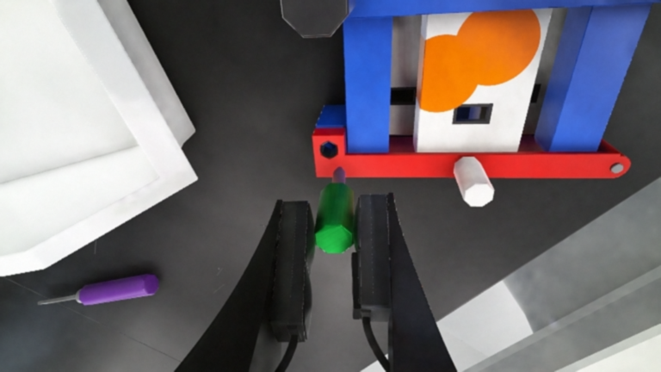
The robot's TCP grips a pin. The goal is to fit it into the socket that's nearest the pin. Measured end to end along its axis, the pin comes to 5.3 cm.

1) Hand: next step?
Tilt the pin's tail end 3° left, pivoting on its leading end. Shift the pin 7.5 mm left and 3.7 mm to the near side. Then push it straight in.
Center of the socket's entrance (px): [328, 149]
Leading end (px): [339, 168]
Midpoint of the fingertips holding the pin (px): [334, 208]
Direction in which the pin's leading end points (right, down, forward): [0.06, -0.53, 0.85]
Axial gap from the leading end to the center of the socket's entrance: 9.7 mm
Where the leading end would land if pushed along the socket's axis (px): [341, 159]
